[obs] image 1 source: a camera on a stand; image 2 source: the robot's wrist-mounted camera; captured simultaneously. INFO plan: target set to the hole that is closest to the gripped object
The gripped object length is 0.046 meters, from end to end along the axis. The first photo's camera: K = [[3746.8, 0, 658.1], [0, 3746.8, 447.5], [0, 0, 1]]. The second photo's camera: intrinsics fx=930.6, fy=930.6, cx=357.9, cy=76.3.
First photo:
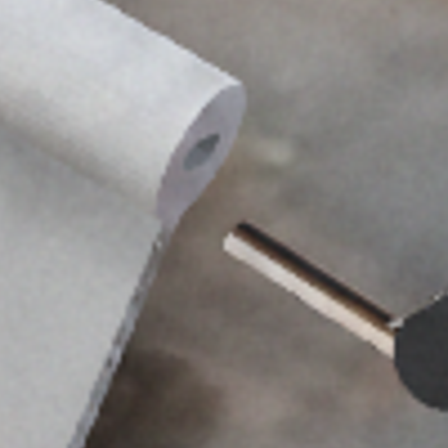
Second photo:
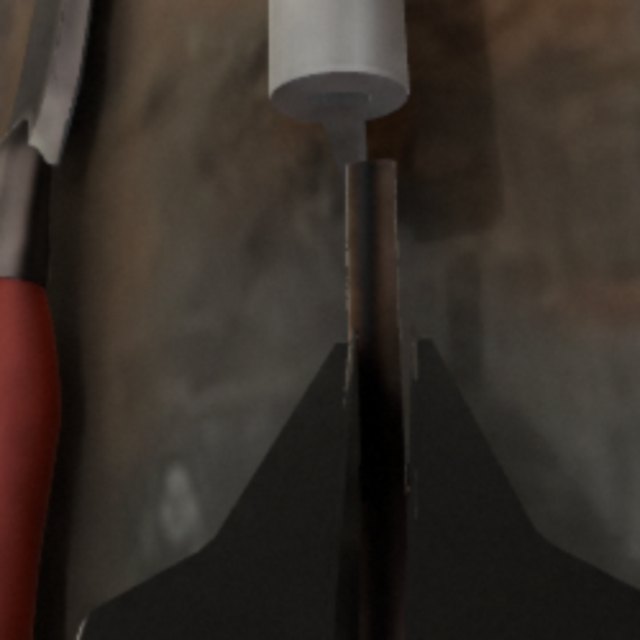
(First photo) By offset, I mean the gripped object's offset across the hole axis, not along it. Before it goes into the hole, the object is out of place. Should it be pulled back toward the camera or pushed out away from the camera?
Pulled back
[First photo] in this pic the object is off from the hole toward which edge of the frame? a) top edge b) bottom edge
b
